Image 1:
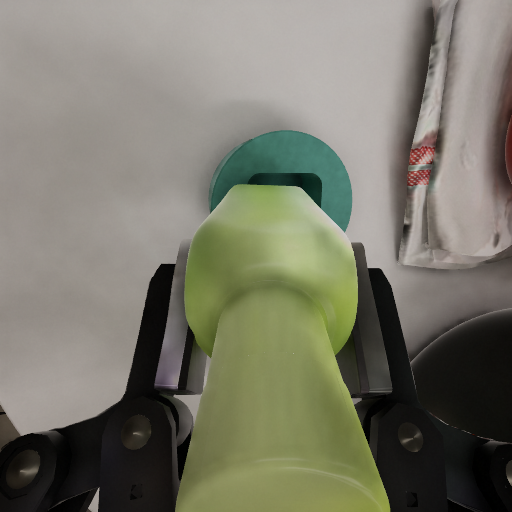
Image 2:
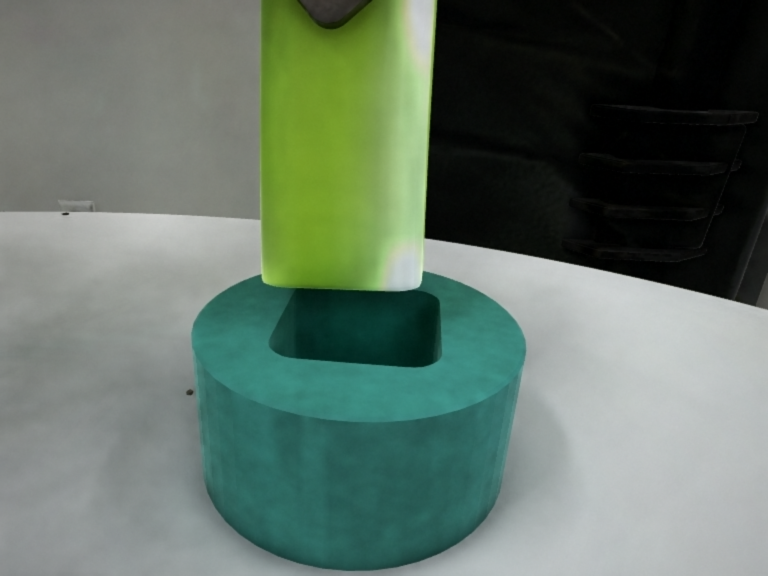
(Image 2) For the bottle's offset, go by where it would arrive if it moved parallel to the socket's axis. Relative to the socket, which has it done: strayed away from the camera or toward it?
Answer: away

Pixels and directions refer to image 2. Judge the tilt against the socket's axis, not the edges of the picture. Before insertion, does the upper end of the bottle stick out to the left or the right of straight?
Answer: left

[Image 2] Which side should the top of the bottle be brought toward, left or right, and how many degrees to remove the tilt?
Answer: Right, 2°

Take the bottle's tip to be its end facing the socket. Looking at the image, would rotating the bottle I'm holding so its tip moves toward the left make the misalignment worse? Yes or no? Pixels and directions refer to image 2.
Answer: No

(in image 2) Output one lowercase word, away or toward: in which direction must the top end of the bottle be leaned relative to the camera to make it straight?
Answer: toward

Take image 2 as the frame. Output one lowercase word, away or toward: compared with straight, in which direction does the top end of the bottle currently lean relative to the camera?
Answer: away

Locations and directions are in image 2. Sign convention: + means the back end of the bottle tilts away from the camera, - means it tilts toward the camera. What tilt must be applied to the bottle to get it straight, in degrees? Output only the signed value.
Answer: -12

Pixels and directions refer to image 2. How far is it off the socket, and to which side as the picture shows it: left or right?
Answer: 3.5 mm to the left
